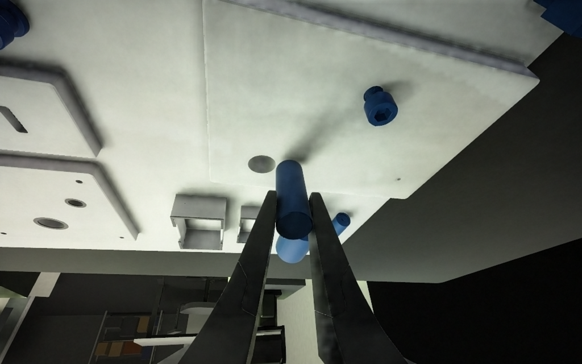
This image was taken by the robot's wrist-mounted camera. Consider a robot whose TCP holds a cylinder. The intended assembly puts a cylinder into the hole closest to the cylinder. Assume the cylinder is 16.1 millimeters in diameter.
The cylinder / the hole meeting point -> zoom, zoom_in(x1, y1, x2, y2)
zoom_in(210, 120, 370, 280)
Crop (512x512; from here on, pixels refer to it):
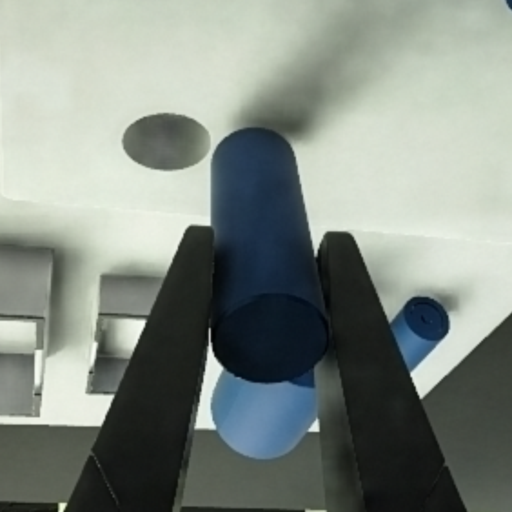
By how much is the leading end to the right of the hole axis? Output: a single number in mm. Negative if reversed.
16
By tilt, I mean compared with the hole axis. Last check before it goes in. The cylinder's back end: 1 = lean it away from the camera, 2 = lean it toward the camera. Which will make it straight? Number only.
1
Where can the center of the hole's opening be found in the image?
[167, 143]
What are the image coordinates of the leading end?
[253, 164]
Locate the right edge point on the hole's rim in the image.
[211, 142]
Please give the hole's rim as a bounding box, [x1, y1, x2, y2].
[123, 114, 211, 170]
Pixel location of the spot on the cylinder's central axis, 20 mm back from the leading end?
[259, 223]
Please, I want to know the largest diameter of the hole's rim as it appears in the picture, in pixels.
88
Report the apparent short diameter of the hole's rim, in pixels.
57
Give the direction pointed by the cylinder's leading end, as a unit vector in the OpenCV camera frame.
[-0.05, -0.52, 0.85]
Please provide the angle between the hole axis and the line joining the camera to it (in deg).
50
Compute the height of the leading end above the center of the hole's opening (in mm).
6
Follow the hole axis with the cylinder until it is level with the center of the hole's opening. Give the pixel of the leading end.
[251, 140]
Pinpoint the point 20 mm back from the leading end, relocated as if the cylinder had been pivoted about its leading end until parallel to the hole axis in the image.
[259, 255]
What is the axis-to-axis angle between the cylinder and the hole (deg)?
23
